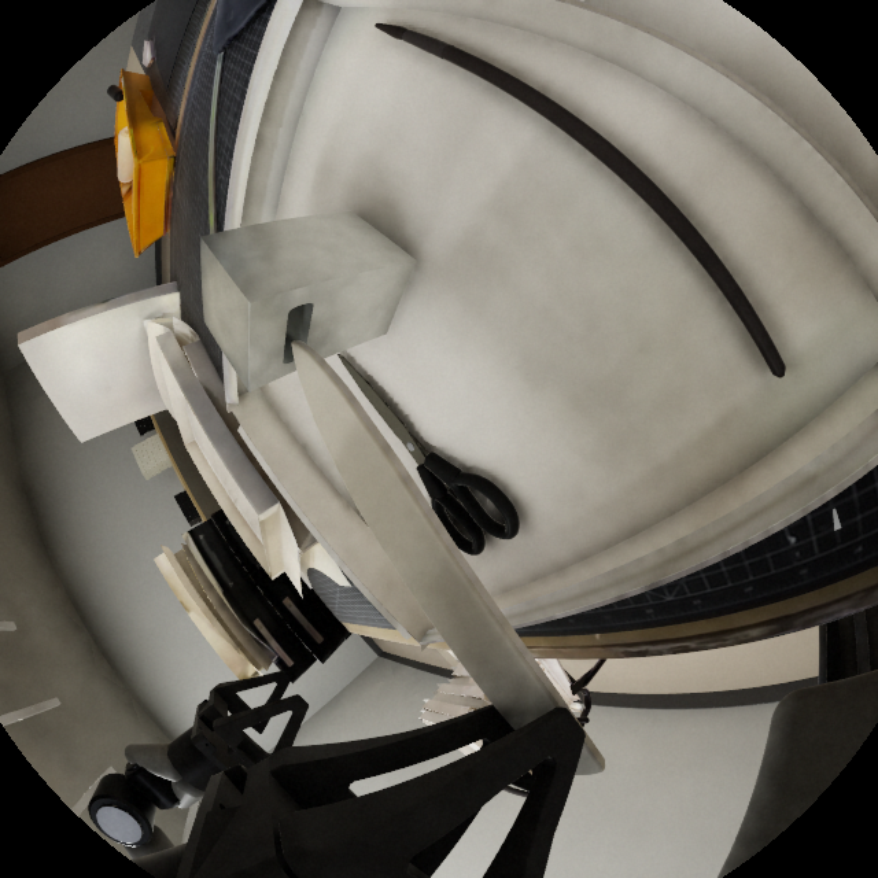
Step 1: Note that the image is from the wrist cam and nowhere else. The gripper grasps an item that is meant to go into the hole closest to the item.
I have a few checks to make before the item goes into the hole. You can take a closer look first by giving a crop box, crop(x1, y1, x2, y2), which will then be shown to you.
crop(170, 250, 510, 590)
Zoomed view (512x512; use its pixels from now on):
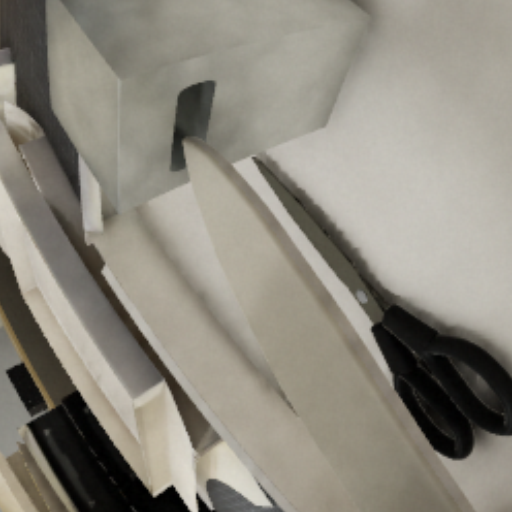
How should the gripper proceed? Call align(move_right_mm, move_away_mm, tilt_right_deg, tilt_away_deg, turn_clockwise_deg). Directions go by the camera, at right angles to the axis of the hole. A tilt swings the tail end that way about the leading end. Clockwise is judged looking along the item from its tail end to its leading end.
align(1.8, -1.5, 10, 2, -15)
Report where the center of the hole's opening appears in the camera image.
(191, 128)
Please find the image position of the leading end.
(188, 137)
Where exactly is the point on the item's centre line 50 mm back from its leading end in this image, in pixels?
(287, 314)
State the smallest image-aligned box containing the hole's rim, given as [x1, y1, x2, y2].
[170, 80, 215, 171]
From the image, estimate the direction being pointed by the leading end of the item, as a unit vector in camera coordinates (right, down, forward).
[-0.54, -0.81, 0.21]
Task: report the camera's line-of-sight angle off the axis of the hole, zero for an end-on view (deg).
53°
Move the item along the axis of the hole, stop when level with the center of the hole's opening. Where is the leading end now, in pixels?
(188, 136)
